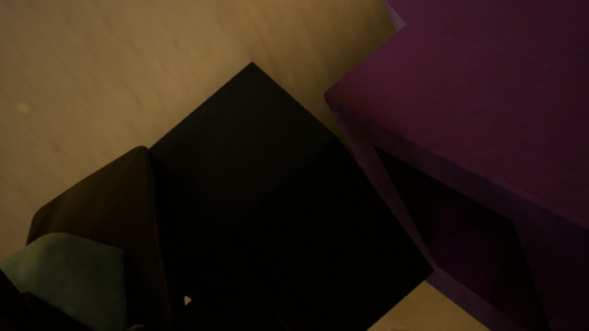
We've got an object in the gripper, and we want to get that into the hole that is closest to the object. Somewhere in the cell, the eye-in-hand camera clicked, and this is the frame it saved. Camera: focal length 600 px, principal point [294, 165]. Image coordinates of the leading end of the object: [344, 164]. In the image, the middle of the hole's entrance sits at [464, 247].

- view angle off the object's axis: 85°
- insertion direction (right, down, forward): [0.75, -0.64, 0.18]
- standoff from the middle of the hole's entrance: 7.8 mm
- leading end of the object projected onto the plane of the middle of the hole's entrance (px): [378, 135]
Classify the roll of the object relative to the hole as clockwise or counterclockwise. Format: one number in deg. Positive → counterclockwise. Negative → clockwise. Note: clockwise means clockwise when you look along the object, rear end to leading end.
-1
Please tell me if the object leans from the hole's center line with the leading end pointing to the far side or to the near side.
near side
